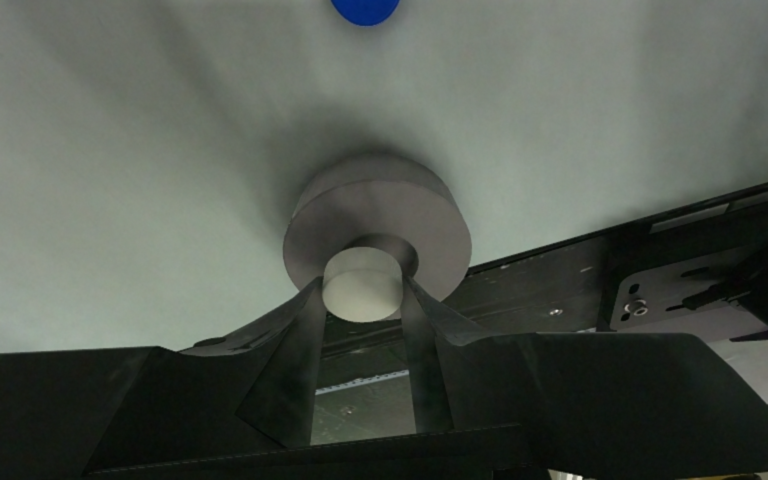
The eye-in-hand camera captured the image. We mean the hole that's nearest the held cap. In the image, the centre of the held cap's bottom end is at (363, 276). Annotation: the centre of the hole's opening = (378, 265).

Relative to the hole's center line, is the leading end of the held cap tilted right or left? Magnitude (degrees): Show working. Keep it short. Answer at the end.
Leading end at (363, 276)
10 mm back along its center line: (363, 289)
If it were straight, that would be at (362, 289)
The difference has a component of 0.1 px right
At about 1.89 px/mm, that's 0.1 / 1.89 = 0.1 mm
Its rear end leans asin(0.1 / 10) = 1° that way, so its leading end points left
Final answer: 1 degree left
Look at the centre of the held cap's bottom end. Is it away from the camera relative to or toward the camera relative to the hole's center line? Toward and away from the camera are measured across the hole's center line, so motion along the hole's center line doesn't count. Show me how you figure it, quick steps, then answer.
Leading end at (363, 276), hole at (378, 265)
Gap along the axis ≈ 7.1 mm
Pushed straight in, it lands at (363, 267)
Its miss has a component of 2.3 px away from the camera
Scale that way ≈ 1.26 px/mm
Offset = 2.3 / 1.26 = 1.8 mm
Final answer: Away
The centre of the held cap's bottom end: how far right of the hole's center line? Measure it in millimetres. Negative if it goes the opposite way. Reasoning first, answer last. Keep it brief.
Leading end at (363, 276), hole at (378, 265)
Gap along the axis ≈ 7.1 mm
Pushed straight in, it lands at (363, 267)
Its miss has a component of 14.8 px left
Scale that way ≈ 1.73 px/mm
Offset = 14.8 / 1.73 = 8.6 mm
Final answer: -8.6
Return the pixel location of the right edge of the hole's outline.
(418, 265)
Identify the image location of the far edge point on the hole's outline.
(377, 292)
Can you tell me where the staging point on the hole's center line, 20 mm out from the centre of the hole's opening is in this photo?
(379, 291)
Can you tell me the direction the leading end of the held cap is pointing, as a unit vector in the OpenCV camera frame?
[-0.04, -0.61, 0.79]
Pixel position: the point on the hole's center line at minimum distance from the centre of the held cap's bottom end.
(378, 273)
